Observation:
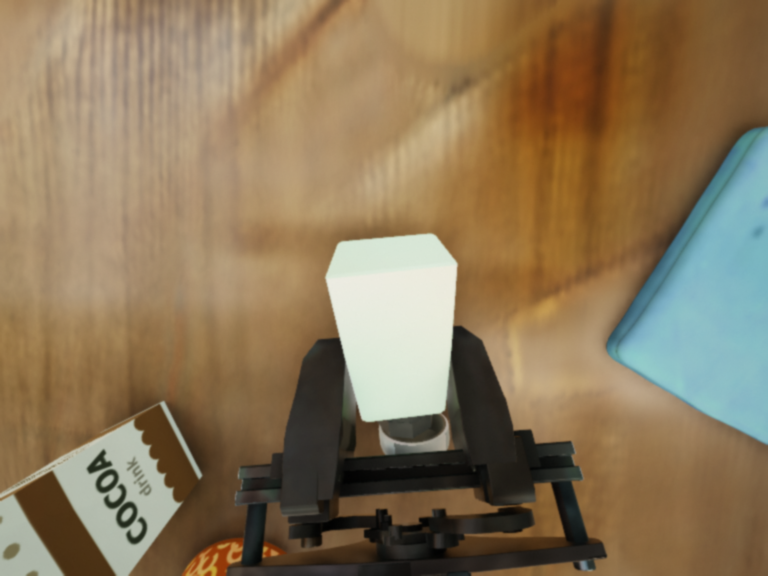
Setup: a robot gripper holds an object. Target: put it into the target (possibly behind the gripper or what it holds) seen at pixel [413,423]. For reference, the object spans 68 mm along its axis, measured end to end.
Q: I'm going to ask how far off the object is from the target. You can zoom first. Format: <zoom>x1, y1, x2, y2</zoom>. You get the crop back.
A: <zoom>240, 220, 530, 510</zoom>
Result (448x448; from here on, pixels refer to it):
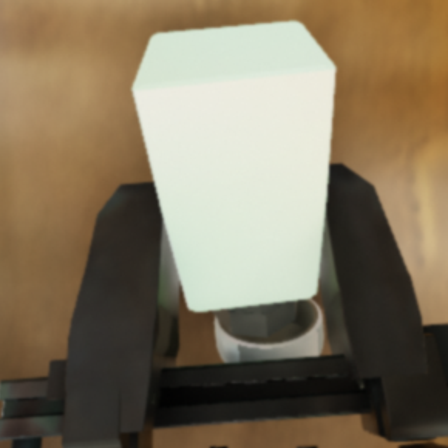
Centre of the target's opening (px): (267, 313)
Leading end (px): (255, 303)
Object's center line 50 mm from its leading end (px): (241, 126)
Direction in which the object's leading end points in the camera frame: [0.09, 0.91, 0.40]
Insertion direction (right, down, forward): [0.09, 0.99, 0.15]
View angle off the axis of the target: 59 degrees
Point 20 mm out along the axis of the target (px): (262, 239)
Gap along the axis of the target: 3 mm
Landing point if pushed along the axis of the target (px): (256, 315)

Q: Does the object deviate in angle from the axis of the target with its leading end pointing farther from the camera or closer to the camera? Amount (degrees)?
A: Farther, 15 degrees

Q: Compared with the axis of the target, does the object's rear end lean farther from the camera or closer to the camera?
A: Closer

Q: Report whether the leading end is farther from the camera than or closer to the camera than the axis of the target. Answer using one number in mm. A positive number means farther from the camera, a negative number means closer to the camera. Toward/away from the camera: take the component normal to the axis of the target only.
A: 0
